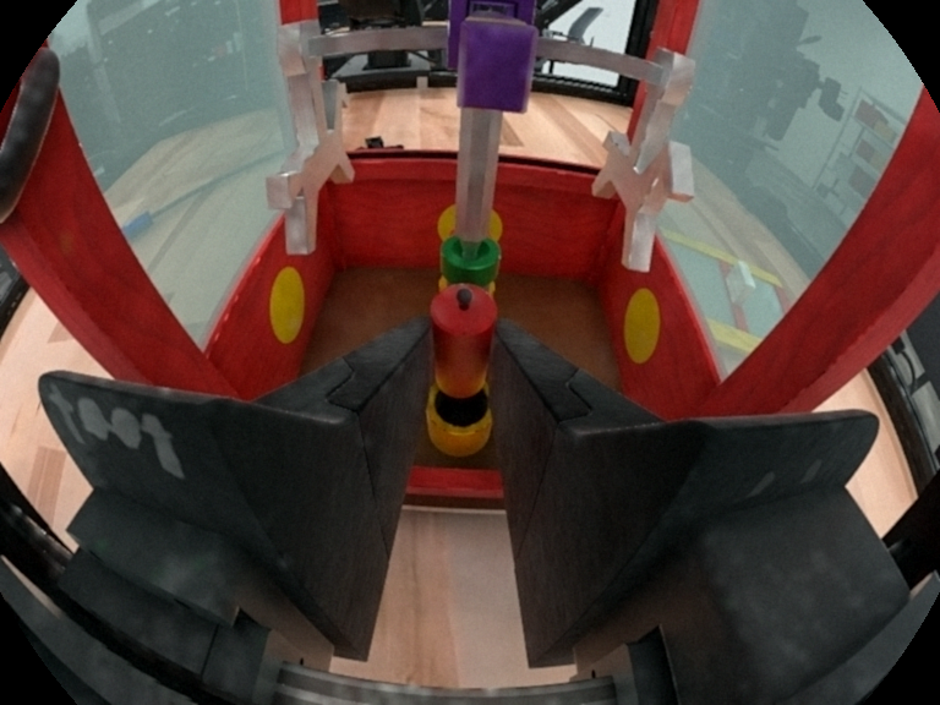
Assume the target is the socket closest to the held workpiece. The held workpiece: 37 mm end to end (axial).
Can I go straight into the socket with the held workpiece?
Not yet. Swing the held workpiece's tail end 5 deg to the far side, pivoting on its bottom. Shift the held workpiece 0.1 cm right and 0.7 cm to the near side. Then guide it straight in.
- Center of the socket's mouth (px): (461, 402)
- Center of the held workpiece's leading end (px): (460, 376)
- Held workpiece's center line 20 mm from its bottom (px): (462, 337)
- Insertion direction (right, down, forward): [-0.06, 0.58, 0.81]
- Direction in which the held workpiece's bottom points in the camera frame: [-0.05, 0.52, 0.86]
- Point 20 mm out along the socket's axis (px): (464, 362)
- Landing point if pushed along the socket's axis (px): (460, 382)
